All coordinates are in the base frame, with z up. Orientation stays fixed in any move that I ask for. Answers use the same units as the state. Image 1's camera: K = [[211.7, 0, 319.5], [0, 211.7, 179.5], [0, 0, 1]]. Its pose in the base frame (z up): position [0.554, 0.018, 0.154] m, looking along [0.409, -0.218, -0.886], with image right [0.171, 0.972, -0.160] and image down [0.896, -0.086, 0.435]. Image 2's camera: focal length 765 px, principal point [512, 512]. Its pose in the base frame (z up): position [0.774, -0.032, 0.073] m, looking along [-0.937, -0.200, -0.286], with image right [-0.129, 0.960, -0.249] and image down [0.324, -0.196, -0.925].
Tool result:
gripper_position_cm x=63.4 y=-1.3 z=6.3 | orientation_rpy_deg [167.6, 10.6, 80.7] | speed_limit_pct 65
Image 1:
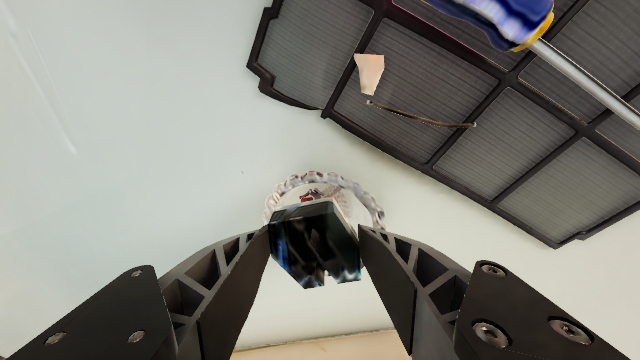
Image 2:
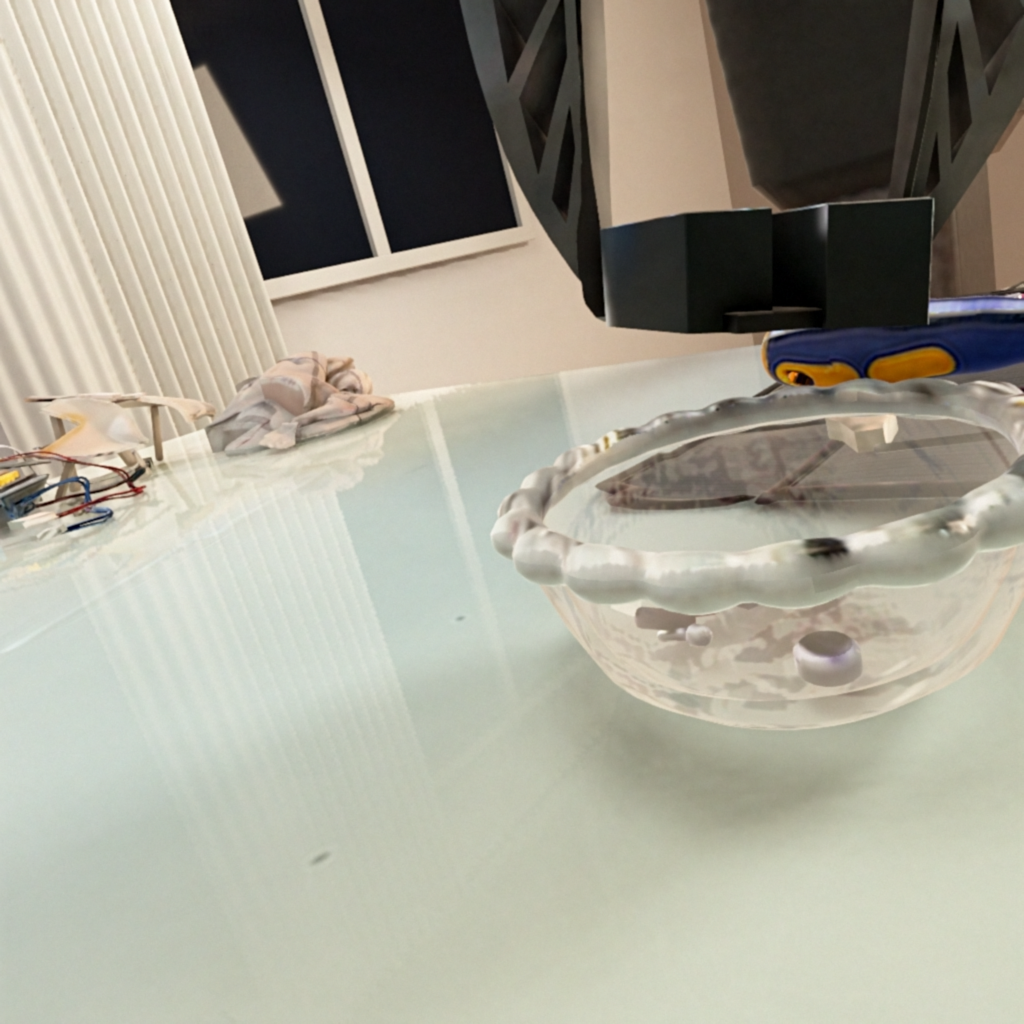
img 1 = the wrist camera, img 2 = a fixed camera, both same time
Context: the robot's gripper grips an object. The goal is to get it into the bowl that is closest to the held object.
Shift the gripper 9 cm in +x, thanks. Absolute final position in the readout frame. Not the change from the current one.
x=72.4 y=-1.3 z=6.3
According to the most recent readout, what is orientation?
[167.6, 10.6, 80.7]
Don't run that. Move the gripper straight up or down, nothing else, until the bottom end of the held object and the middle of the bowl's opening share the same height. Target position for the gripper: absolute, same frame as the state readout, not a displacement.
x=63.4 y=-1.3 z=4.3
